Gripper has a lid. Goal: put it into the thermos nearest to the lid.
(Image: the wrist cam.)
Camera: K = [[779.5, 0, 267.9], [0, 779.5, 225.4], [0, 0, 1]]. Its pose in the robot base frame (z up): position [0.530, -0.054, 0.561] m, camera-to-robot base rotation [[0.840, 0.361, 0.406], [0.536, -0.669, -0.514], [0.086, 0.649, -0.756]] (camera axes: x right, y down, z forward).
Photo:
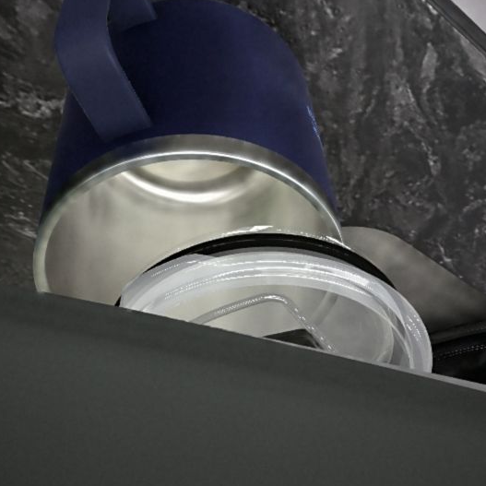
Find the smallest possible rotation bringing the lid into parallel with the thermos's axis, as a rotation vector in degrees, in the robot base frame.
[0, 0, 0]

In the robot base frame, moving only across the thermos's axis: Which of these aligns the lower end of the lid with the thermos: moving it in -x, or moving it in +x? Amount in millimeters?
18 mm -x

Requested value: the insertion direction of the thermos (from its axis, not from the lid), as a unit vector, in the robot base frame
[0.00, 0.00, -1.00]

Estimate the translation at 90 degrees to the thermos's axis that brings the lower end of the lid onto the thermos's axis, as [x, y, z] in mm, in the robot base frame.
[-17.8, -3.6, 0.0]

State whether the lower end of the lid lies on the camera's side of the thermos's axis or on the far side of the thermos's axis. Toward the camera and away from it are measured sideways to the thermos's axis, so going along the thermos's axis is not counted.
far side

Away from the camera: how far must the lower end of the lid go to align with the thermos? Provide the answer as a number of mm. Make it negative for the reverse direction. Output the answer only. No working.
-7

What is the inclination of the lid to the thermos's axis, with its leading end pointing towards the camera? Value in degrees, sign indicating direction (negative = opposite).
0

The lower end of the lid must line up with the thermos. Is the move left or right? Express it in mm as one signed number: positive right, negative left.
-17

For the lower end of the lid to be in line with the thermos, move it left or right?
left

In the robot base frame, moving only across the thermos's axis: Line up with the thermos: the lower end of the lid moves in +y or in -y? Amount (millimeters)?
4 mm -y

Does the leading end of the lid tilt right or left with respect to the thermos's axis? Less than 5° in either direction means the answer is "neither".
neither

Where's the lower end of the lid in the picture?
(256, 329)

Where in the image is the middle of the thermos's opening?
(193, 279)

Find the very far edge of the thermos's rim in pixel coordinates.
(201, 372)

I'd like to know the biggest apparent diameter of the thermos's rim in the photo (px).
294

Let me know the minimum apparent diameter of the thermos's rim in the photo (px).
209

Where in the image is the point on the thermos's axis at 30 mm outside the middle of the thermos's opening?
(194, 360)

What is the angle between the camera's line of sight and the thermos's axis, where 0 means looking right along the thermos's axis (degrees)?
44

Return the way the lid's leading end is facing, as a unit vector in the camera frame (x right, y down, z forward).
[-0.08, -0.65, 0.76]

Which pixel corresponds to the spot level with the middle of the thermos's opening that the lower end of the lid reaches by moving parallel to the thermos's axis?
(252, 291)

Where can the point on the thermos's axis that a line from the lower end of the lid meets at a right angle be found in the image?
(193, 317)
